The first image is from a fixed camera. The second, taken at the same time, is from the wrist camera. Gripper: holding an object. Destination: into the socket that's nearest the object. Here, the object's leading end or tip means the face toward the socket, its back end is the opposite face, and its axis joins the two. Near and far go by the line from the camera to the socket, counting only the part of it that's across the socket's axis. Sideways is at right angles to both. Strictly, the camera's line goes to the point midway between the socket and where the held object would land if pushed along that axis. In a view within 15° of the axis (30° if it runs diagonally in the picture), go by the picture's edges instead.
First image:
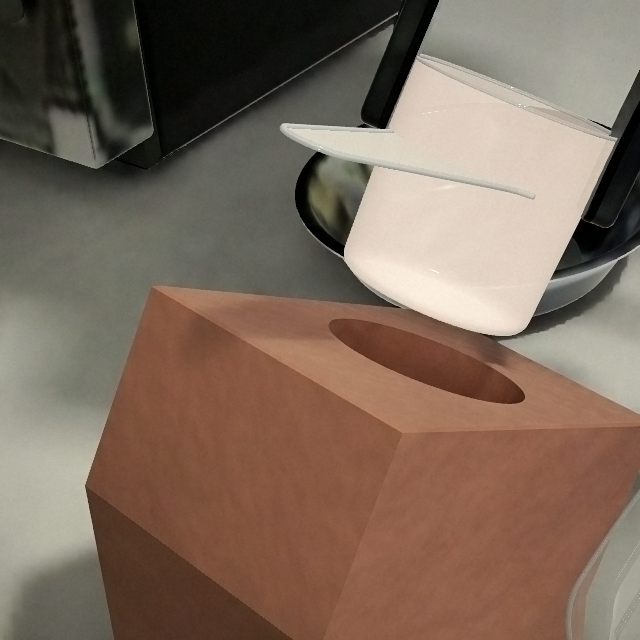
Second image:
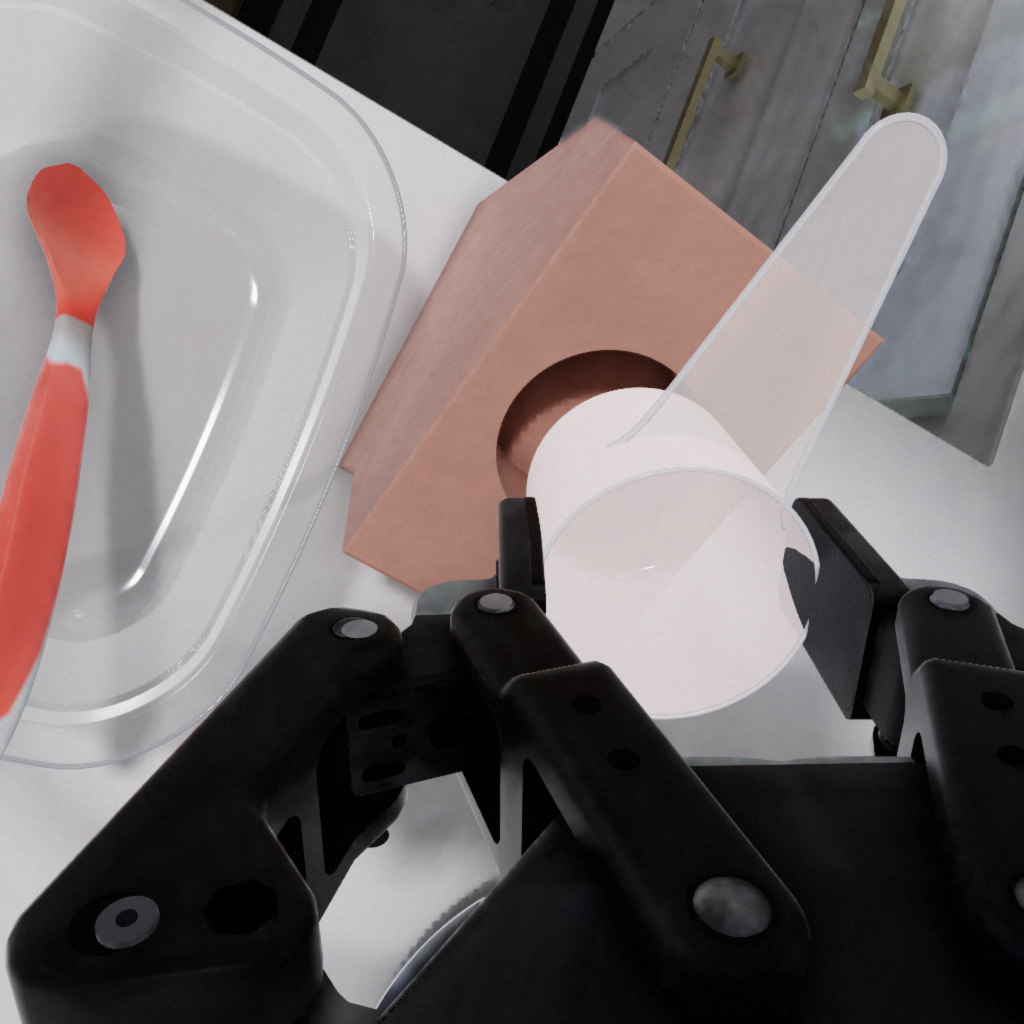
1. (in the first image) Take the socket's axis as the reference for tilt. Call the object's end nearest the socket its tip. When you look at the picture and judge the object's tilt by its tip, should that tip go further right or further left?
The tip should go further right.
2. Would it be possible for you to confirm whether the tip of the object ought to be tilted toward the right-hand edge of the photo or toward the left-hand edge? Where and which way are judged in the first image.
It ought to be tilted toward the right-hand edge.
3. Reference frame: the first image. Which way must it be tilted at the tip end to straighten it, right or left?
right
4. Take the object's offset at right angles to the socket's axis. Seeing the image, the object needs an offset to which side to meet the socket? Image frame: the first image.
The right
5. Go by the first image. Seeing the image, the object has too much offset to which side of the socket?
The left
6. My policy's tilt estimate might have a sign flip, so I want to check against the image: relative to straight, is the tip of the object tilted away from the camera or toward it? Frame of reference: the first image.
The tip is tilted away from the camera.
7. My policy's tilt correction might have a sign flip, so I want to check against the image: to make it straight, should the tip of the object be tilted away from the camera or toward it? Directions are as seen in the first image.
The tip should be tilted toward the camera.
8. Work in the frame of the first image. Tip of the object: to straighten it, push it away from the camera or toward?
Toward
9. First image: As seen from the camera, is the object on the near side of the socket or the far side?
far
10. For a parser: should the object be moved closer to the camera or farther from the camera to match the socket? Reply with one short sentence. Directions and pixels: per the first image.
It should be moved closer to the camera.
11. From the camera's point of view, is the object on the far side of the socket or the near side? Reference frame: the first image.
The far side
